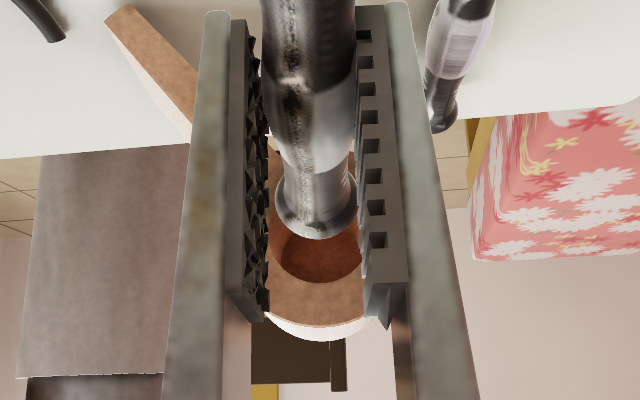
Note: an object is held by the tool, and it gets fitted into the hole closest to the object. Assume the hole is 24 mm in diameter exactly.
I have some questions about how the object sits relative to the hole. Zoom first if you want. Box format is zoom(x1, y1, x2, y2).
zoom(140, 0, 480, 340)
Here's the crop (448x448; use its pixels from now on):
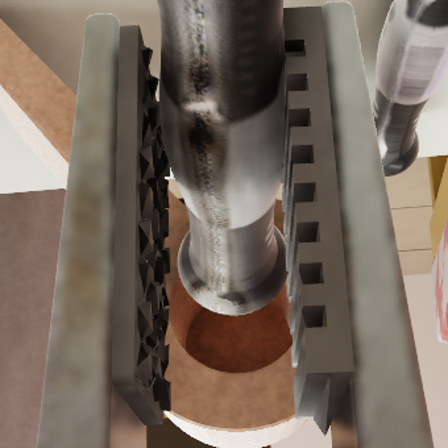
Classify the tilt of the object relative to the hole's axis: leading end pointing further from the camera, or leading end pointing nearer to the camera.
Nearer
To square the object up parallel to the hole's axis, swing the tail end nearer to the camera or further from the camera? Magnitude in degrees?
Nearer, 4°
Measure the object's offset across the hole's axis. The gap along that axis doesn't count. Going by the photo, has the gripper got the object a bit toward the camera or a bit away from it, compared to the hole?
A bit away from the camera, 7.1 mm.
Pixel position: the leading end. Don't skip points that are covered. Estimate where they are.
[234, 266]
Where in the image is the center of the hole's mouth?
[236, 305]
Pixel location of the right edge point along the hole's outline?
[304, 300]
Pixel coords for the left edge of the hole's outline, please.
[168, 310]
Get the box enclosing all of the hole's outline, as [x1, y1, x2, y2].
[168, 241, 304, 373]
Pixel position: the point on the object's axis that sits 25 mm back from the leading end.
[230, 206]
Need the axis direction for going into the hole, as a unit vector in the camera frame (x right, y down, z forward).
[0.02, 0.30, 0.95]
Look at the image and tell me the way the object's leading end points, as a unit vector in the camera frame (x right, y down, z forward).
[0.02, 0.36, 0.93]
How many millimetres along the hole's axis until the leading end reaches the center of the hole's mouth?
Can't tell exactly when looking along the axis: probably 0 to 9 mm. A look from the side would help.
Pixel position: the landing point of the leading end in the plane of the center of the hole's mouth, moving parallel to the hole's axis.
[234, 267]
